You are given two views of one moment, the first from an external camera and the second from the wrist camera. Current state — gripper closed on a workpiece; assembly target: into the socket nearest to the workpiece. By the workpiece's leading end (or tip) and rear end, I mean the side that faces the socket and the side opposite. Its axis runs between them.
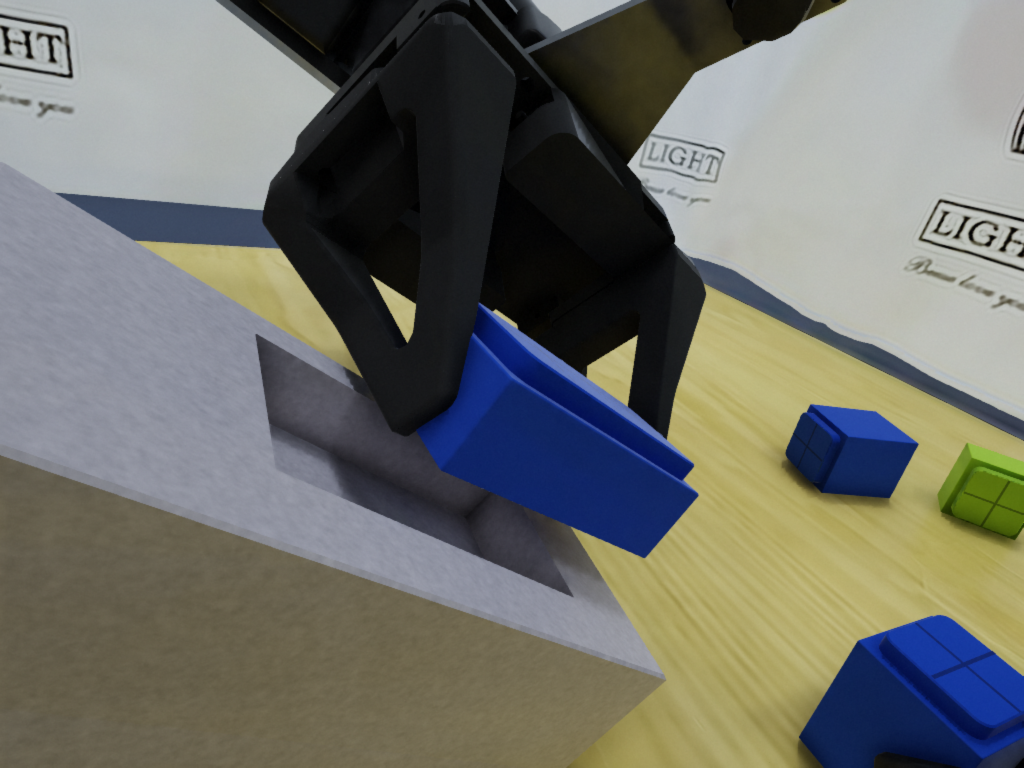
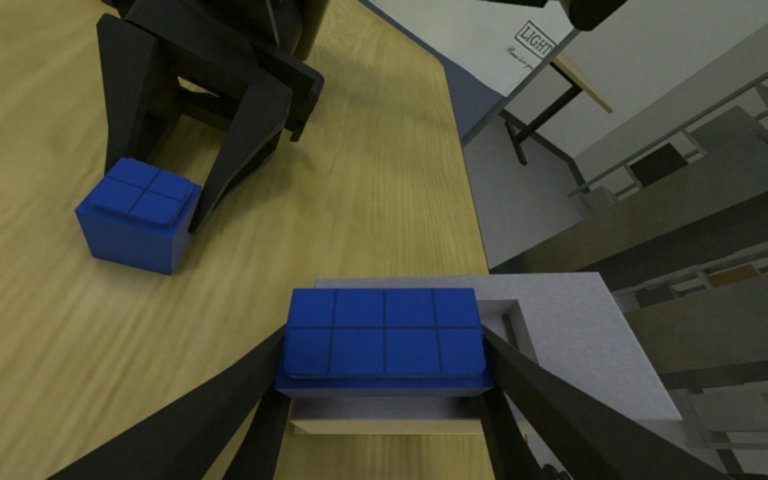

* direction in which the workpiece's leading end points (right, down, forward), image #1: [-0.61, 0.78, 0.13]
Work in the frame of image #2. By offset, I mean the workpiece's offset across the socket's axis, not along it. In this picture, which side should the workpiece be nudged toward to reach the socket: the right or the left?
It should be nudged toward the right.
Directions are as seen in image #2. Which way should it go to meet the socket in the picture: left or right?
Right
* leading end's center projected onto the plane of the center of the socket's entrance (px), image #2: (384, 356)
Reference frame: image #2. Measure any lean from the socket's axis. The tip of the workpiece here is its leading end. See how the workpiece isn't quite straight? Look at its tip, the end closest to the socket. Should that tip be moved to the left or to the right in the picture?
Right
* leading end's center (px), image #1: (522, 474)
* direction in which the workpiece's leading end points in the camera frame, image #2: [-0.01, 0.58, 0.81]
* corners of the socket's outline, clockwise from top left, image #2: (362, 302), (517, 299), (548, 390), (356, 392)
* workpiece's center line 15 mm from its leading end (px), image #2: (384, 336)
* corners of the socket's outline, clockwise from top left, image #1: (255, 332), (505, 477), (574, 598), (275, 469)
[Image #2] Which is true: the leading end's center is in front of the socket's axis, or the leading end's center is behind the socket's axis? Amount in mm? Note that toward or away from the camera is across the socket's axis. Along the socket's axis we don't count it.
9.0 mm in front
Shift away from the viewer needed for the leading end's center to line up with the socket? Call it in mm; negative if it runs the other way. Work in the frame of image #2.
9.0
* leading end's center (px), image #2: (383, 349)
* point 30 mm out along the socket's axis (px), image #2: (454, 306)
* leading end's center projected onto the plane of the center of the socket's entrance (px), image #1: (498, 499)
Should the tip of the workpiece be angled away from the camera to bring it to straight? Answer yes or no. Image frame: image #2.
no
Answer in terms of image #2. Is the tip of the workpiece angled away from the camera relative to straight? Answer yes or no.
yes
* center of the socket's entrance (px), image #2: (444, 341)
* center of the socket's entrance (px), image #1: (426, 474)
